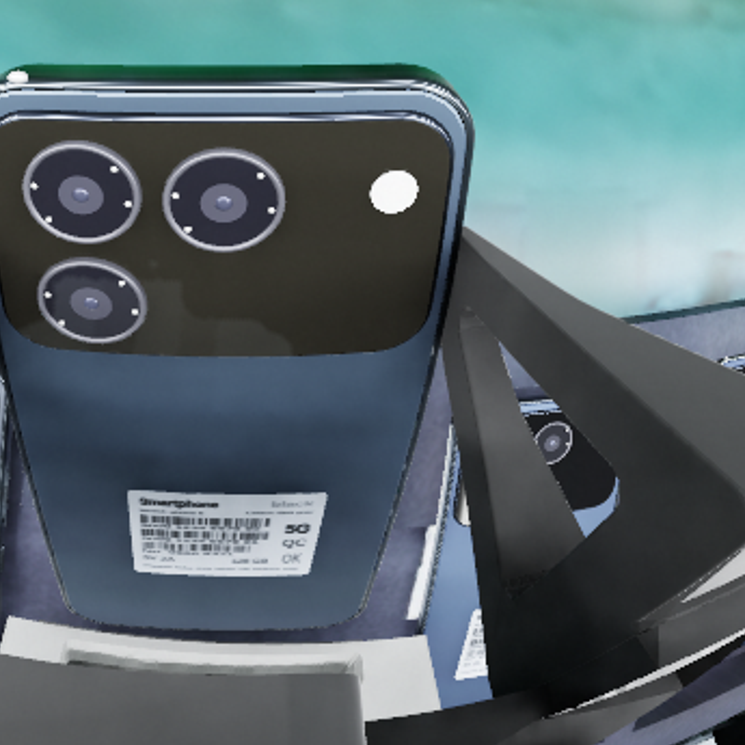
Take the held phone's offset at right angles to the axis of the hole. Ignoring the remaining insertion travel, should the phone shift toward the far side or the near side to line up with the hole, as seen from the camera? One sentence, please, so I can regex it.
It should shift toward the near side.

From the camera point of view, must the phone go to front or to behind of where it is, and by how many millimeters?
To front, 14 mm

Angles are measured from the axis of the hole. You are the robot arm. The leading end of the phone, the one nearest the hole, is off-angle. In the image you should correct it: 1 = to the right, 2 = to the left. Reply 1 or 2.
2

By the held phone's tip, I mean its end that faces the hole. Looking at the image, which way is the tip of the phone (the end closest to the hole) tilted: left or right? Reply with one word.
right

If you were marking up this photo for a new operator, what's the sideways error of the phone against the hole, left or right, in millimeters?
Left, 4 mm
